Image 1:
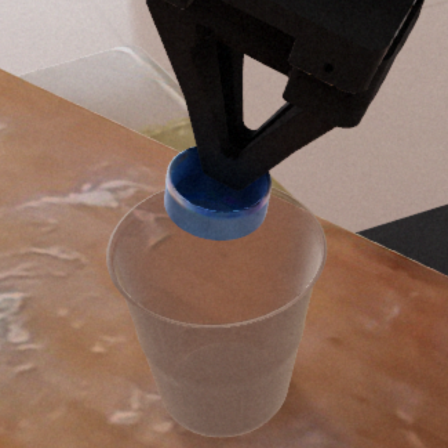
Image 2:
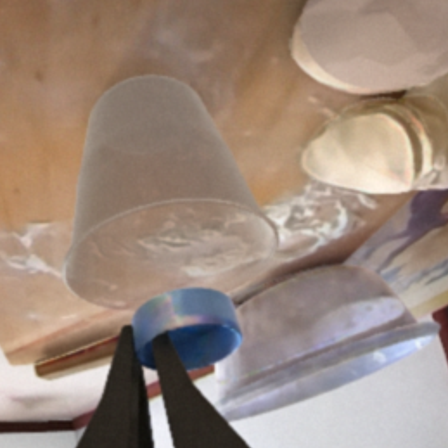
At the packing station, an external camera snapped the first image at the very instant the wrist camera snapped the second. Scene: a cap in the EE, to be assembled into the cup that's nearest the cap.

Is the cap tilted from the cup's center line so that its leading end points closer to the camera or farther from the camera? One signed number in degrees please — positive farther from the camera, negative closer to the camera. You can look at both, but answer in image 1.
3.9

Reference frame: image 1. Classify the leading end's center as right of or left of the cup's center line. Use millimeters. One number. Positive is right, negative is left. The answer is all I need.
0

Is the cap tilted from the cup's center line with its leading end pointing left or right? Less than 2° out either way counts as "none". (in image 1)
left

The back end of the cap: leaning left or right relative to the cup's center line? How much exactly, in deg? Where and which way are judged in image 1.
right, 8.1°
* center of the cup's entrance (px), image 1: (217, 245)
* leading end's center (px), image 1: (215, 205)
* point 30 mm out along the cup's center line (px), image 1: (214, 175)
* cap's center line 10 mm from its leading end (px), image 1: (219, 183)
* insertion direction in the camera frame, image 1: [-0.04, 0.78, 0.62]
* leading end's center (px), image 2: (182, 315)
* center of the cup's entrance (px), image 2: (172, 266)
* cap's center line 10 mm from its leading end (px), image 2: (188, 343)
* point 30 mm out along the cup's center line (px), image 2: (188, 351)
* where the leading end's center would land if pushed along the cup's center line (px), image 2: (173, 266)
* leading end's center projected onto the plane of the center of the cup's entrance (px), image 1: (217, 246)
